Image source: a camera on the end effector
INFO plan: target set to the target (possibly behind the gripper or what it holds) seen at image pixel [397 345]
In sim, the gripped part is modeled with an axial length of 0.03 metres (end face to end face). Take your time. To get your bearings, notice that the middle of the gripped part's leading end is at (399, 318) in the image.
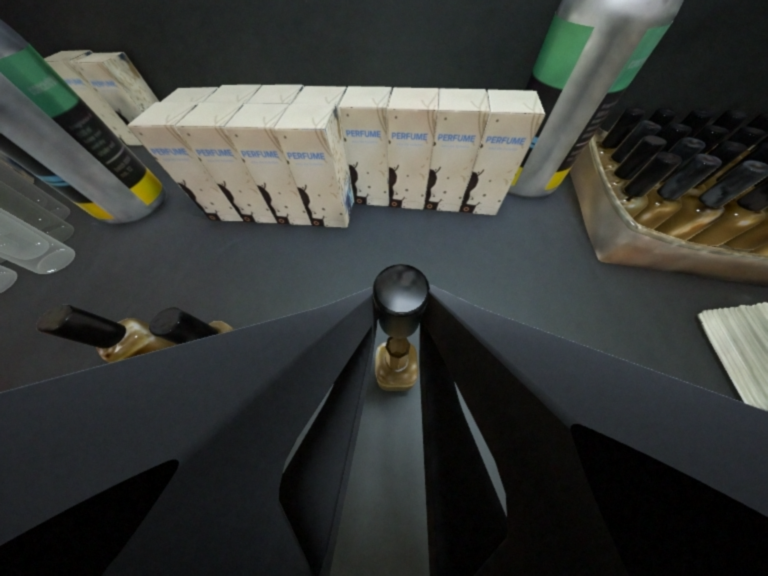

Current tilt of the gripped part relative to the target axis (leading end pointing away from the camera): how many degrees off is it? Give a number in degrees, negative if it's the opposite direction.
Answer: 7
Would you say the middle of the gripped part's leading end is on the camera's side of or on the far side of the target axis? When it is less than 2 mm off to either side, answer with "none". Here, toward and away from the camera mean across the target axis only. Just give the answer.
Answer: far side
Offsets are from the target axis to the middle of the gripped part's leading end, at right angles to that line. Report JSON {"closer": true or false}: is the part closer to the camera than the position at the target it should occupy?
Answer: {"closer": false}
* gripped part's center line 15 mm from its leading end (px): (400, 305)
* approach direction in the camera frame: [0.03, 0.52, 0.86]
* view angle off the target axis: 17°
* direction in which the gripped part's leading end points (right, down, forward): [0.04, 0.41, 0.91]
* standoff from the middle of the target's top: 23.9 mm
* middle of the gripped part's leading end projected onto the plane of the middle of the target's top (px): (397, 339)
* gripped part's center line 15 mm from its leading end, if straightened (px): (400, 300)
